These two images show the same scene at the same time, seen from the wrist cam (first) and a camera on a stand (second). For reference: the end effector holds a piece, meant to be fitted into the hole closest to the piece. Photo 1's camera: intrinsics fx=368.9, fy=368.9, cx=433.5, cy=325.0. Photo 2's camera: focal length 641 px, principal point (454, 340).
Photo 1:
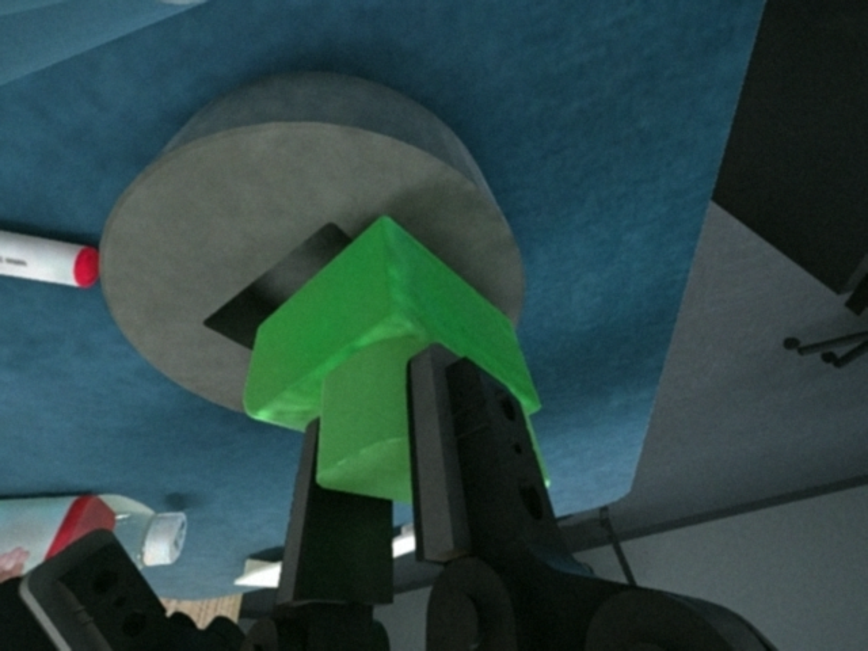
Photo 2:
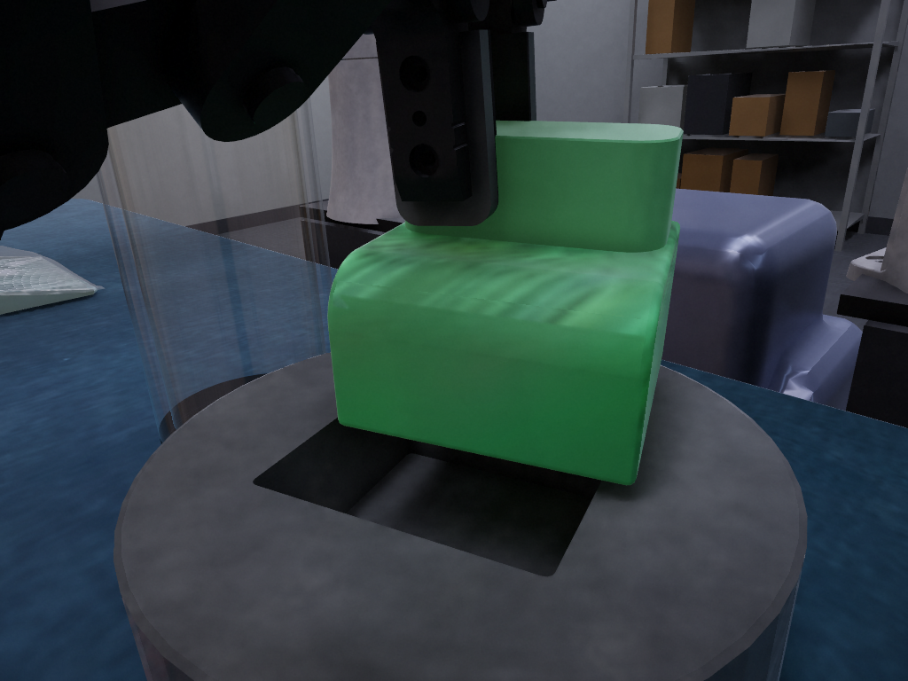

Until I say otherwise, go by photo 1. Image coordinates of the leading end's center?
(391, 322)

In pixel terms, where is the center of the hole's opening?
(338, 329)

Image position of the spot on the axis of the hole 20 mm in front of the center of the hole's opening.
(335, 373)

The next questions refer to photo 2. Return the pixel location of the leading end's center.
(514, 388)

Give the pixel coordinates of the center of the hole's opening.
(456, 445)

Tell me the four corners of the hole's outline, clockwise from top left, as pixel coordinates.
(248, 483), (402, 368), (636, 412), (551, 579)

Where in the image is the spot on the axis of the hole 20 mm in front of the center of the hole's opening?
(453, 364)

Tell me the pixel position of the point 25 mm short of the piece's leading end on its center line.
(516, 292)

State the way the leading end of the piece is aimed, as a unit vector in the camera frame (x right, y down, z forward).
[0.02, 0.91, 0.42]

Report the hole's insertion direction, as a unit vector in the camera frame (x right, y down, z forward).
[0.04, 0.93, 0.38]

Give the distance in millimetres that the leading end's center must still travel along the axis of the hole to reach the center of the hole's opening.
5.8 mm

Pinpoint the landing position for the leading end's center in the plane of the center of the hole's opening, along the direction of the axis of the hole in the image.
(514, 409)

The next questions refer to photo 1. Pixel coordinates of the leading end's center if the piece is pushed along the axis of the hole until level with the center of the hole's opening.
(390, 310)

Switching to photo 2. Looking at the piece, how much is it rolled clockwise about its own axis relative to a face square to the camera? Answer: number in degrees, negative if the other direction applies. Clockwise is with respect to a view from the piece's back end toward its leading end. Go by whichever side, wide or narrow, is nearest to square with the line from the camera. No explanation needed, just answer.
16

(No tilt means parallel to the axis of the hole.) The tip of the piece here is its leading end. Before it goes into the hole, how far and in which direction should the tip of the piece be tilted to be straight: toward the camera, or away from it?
3° toward the camera

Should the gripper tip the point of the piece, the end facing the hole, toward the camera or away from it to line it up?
Toward the camera

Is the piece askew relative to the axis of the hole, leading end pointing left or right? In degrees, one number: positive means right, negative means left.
-1

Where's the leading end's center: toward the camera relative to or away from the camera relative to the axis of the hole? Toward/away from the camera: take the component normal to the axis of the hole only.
Away

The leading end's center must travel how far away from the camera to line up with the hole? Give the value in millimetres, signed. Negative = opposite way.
-16.1

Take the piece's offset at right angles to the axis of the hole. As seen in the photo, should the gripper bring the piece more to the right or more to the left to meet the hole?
It should bring it more to the left.

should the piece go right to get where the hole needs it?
no

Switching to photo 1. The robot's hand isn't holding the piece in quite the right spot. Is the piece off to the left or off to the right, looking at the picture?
It's off to the right.

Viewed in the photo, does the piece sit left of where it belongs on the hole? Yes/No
No
